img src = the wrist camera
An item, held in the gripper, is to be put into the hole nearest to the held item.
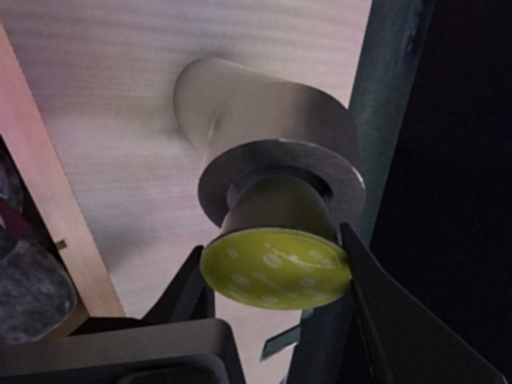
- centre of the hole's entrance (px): x=280, y=202
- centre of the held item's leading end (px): x=280, y=198
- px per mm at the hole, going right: 2.4
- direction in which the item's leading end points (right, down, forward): [0.08, -0.74, 0.66]
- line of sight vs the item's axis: 49°
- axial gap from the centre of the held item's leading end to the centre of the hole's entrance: 5.1 mm
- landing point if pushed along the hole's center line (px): x=281, y=189
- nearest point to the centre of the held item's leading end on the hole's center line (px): x=279, y=211
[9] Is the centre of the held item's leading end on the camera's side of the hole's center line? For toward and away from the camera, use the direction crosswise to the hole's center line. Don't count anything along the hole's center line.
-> yes
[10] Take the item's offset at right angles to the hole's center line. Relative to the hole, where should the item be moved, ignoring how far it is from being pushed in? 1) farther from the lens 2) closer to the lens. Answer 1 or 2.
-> 1
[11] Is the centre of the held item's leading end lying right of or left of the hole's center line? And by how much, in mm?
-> 0.2 mm right
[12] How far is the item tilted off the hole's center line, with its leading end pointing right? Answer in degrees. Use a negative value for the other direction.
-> 1
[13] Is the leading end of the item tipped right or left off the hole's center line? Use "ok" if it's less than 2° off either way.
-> ok
